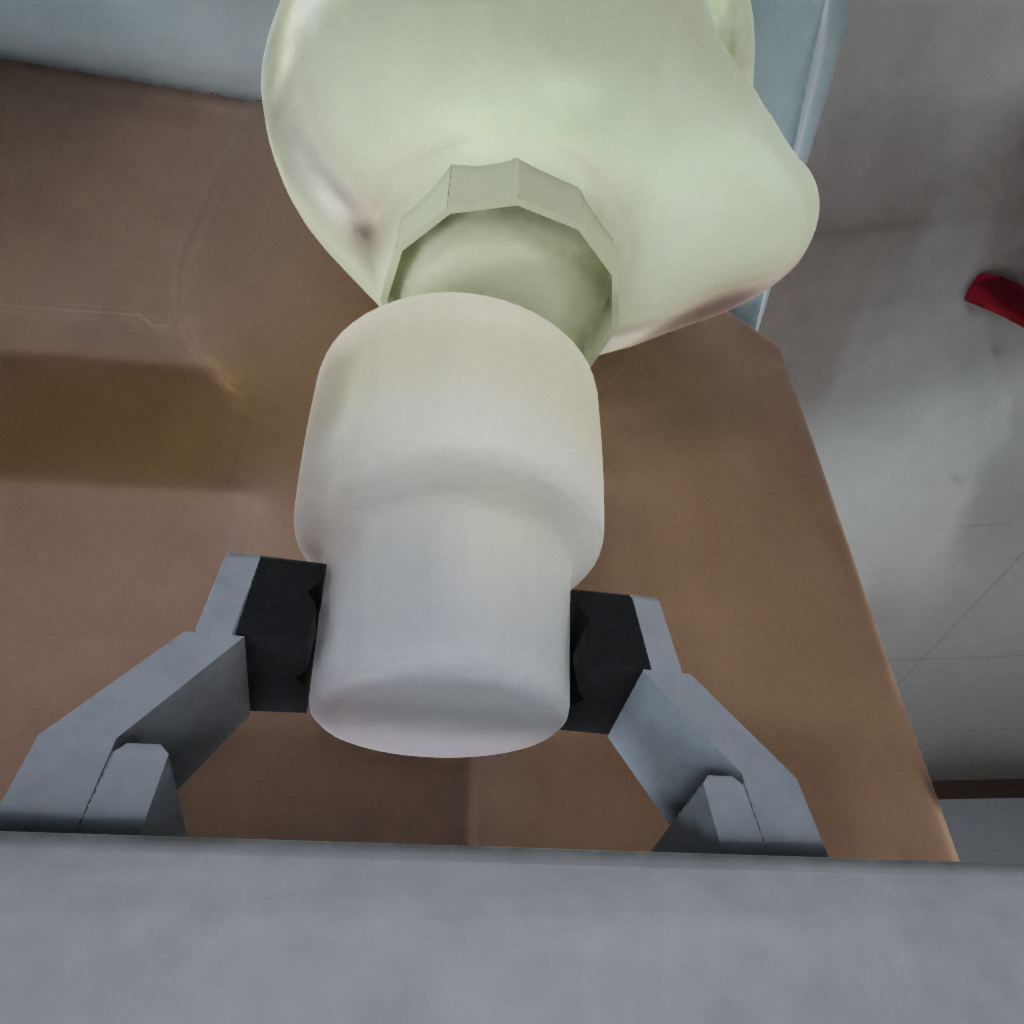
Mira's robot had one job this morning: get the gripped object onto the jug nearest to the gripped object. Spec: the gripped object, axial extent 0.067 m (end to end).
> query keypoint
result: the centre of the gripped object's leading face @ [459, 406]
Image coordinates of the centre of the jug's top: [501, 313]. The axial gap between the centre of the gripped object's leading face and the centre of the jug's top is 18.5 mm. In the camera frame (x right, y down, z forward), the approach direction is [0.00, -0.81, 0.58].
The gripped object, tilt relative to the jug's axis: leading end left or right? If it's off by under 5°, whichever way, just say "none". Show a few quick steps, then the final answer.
Leading end at [459, 406]
50 mm back along its center line: [446, 620]
If it were straight, that would be at [444, 622]
The difference has a component of 1.4 px right
At about 6.04 px/mm, that's 1.4 / 6.04 = 0.2 mm
Its rear end leans asin(0.2 / 50) = 0° that way
So: none
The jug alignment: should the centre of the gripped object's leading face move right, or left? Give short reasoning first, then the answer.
Leading end at [459, 406], jug at [501, 313]
Gap along the axis ≈ 18.5 mm
Pushed straight on, it lands at [463, 347]
Its miss has a component of 36.8 px left
Scale that way ≈ 4.53 px/mm
Offset = 36.8 / 4.53 = 8.1 mm
So: Right
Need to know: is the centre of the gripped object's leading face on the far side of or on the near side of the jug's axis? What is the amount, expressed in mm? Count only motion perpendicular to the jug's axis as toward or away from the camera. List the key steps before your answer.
Leading end at [459, 406], jug at [501, 313]
Gap along the axis ≈ 18.5 mm
Pushed straight on, it lands at [463, 347]
Its miss has a component of 36.2 px to the far side
Scale that way ≈ 3.63 px/mm
Offset = 36.2 / 3.63 = 10.0 mm
So: Far side, 10.0 mm
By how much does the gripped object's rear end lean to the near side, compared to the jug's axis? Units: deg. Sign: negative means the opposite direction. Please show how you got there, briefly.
If it were straight, the gripped object would be seen about 46° from end-on
It's seen about 45° from end-on
Its rear end leans 46 - 45 = 1° to the near side, so its leading end points to the far side
So: +1
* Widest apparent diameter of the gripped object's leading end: 278 px
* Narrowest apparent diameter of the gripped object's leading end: 201 px
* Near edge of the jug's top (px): [510, 197]
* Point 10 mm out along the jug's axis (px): [501, 344]
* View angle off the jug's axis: 38°
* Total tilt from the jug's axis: 1°
